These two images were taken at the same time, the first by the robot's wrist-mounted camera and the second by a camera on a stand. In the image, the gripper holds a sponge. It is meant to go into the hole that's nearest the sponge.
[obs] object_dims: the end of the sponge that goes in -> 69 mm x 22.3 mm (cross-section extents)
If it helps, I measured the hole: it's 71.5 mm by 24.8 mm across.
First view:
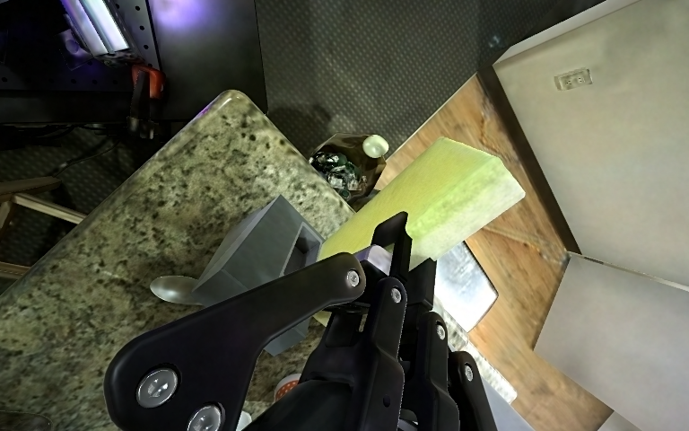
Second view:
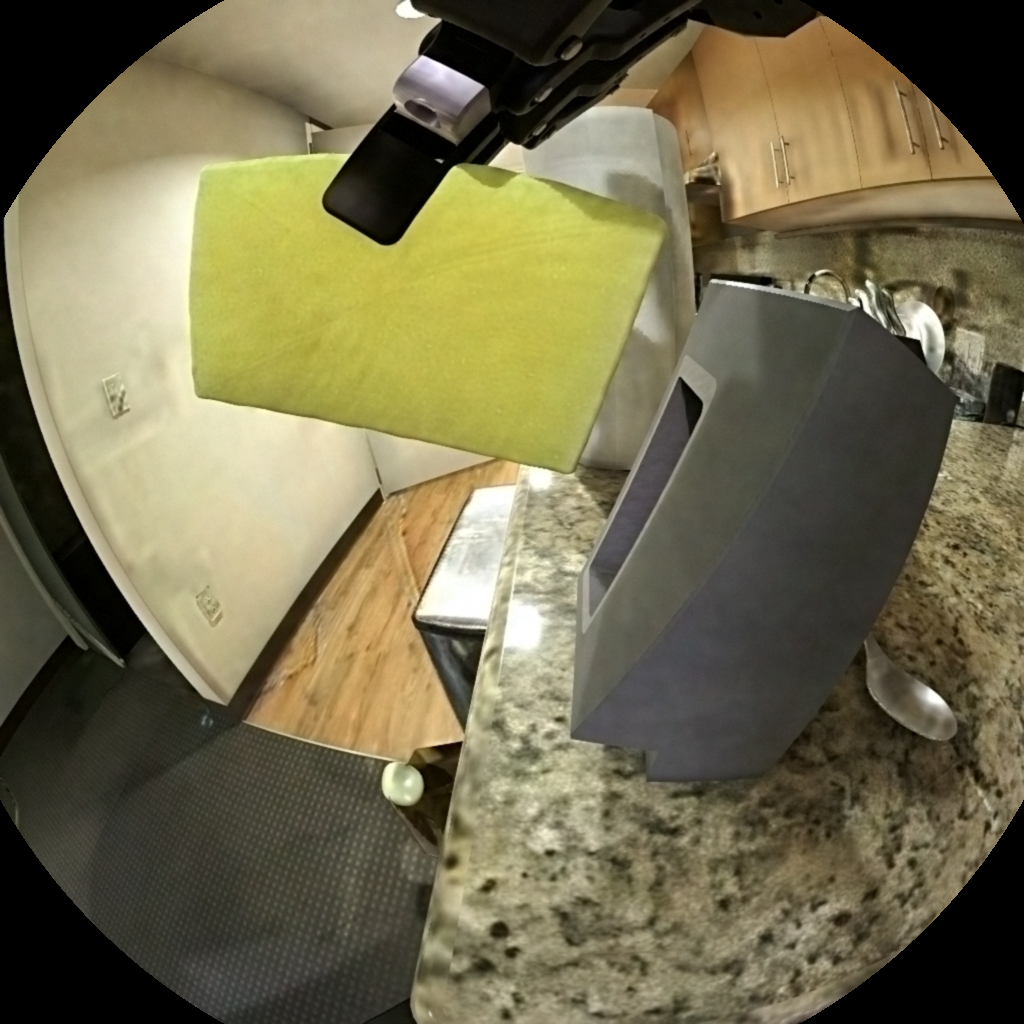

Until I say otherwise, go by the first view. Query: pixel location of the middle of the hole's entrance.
(305, 255)
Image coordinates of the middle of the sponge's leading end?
(325, 282)
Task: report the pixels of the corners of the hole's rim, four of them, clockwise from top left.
(303, 224), (320, 242), (307, 296), (282, 274)
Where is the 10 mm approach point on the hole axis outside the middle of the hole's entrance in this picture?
(314, 249)
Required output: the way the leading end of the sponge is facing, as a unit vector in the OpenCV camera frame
[-0.69, 0.64, 0.33]
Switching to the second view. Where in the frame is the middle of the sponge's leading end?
(615, 348)
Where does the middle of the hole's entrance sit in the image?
(635, 505)
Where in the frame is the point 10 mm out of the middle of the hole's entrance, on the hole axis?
(602, 495)
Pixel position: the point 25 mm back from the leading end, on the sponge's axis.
(519, 319)
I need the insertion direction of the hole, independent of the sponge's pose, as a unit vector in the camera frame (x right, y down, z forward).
[0.96, 0.29, 0.03]
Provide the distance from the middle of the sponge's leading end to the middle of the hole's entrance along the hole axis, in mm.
19.5 mm
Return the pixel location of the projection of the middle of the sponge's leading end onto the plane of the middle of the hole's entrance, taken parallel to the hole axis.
(684, 374)
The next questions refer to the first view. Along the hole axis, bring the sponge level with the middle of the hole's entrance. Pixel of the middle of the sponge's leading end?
(304, 295)
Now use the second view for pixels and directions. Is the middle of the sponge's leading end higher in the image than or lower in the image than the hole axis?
Higher
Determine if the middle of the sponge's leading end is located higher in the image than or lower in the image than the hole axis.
Higher
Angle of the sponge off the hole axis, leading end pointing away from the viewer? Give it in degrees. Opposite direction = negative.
6.7
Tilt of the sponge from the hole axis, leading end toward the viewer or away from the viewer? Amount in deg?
Away, 6.7 deg
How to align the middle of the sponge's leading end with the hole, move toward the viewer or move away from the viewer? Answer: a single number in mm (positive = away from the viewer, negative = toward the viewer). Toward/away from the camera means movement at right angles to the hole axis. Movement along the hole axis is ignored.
3.1
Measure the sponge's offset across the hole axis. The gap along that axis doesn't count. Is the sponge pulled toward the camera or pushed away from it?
pulled
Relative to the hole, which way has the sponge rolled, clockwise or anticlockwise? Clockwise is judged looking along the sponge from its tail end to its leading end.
Clockwise
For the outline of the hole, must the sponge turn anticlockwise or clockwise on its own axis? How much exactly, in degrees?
Anticlockwise, 1.6 deg
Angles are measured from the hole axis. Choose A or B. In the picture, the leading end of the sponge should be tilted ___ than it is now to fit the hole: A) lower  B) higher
A
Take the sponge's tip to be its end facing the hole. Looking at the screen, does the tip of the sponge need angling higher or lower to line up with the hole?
Lower
